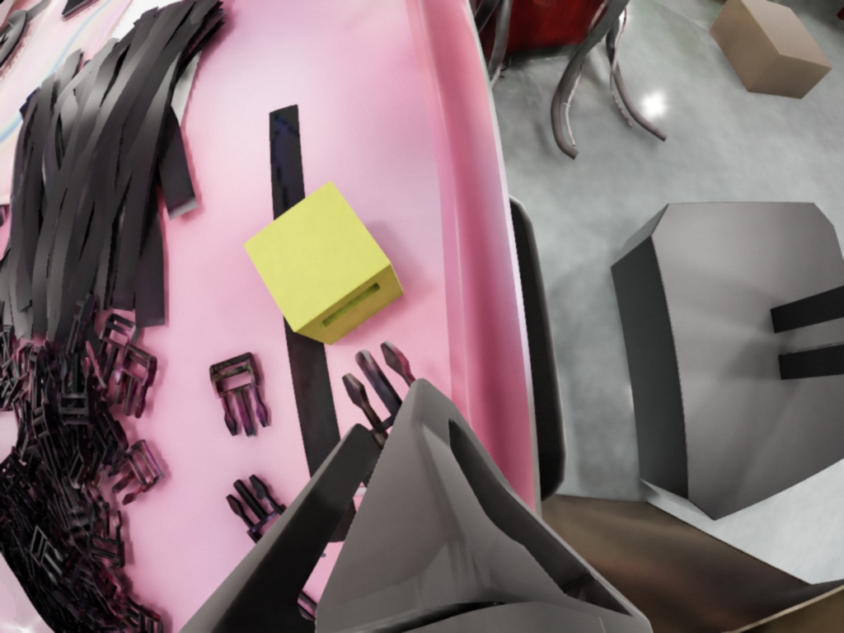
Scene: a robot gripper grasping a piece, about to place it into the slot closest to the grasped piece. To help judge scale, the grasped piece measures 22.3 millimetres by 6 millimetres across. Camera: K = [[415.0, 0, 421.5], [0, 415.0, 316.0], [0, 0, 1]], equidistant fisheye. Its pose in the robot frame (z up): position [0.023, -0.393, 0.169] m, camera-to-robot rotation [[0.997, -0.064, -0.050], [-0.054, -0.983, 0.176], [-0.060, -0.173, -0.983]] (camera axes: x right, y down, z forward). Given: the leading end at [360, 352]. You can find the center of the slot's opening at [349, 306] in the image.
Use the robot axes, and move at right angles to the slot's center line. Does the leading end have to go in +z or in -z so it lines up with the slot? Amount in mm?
20 mm -z
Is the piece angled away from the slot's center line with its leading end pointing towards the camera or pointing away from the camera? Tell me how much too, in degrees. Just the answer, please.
3° away
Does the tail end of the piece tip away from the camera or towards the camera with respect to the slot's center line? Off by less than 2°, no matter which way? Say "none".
towards
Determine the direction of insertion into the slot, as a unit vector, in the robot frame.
[-0.53, 0.85, 0.00]
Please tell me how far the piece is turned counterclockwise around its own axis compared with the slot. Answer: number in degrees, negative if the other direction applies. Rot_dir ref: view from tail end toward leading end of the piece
21
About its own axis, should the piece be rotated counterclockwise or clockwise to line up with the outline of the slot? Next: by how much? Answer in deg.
21° clockwise
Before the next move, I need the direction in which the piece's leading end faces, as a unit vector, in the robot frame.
[-0.52, 0.85, -0.06]
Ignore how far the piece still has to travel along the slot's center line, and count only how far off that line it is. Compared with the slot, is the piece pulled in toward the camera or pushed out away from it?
Pulled in
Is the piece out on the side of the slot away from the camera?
No
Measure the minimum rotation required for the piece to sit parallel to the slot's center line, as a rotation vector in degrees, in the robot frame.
[3, 2, 1]
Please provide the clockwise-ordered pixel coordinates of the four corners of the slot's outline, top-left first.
[316, 325], [376, 282], [380, 288], [324, 328]
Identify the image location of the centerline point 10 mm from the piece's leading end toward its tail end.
[378, 380]
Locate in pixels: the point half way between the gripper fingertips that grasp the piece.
[401, 415]
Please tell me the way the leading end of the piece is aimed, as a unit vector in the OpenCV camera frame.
[-0.56, -0.79, 0.24]
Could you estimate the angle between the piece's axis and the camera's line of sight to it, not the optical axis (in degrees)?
76
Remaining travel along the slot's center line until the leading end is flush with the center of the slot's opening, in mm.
19 mm
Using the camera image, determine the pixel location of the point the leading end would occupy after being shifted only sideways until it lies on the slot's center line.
[380, 351]
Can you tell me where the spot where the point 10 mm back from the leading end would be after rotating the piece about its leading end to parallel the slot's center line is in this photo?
[379, 380]
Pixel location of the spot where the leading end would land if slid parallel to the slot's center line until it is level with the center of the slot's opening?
[325, 299]
